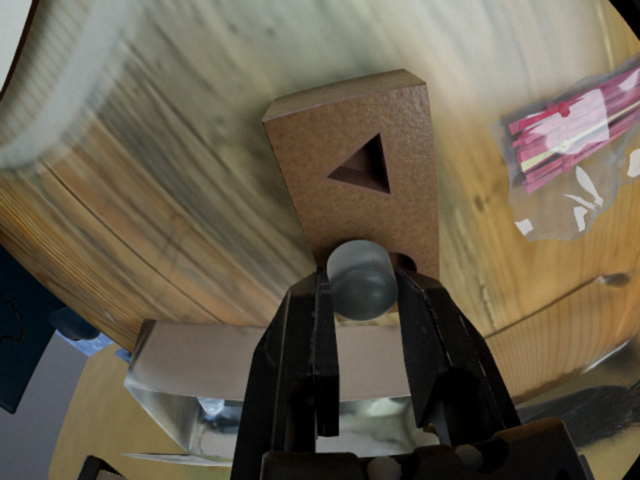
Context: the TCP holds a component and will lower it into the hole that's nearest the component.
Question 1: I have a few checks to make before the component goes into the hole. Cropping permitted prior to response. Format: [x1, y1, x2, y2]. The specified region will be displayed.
[240, 160, 470, 390]
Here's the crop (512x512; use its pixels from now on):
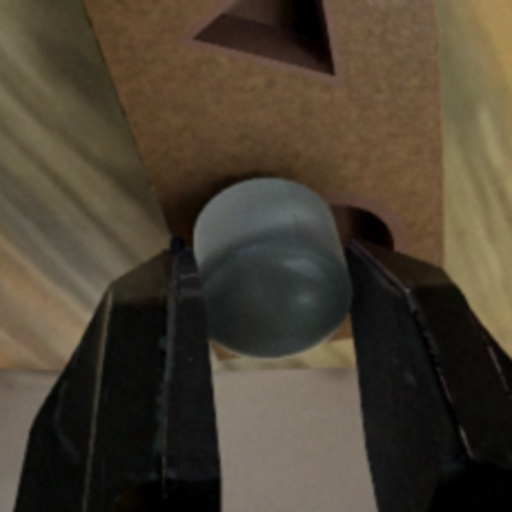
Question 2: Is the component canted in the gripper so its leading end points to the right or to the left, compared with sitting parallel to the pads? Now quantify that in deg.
0°
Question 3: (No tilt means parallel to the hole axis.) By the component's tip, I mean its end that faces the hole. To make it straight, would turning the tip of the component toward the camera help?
Yes
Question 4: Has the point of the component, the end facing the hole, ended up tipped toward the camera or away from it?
Away from it
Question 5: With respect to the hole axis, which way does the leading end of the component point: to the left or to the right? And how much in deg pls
1° left
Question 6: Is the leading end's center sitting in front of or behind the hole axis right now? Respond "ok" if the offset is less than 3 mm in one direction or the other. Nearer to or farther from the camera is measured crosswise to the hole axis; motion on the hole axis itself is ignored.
in front
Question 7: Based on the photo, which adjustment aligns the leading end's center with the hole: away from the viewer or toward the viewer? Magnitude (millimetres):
10.9 mm away
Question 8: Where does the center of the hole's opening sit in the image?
(325, 257)
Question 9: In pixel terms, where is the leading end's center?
(264, 236)
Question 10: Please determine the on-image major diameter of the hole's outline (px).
139
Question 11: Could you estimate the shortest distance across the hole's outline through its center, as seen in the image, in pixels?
96
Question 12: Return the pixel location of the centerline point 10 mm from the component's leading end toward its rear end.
(270, 278)
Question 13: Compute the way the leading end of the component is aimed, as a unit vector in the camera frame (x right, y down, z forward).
[0.02, -0.53, 0.85]
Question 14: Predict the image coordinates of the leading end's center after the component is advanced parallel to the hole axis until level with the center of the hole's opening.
(262, 219)
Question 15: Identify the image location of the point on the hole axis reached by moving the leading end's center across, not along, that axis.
(329, 273)
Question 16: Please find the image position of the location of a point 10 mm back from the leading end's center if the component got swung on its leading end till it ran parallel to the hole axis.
(269, 284)
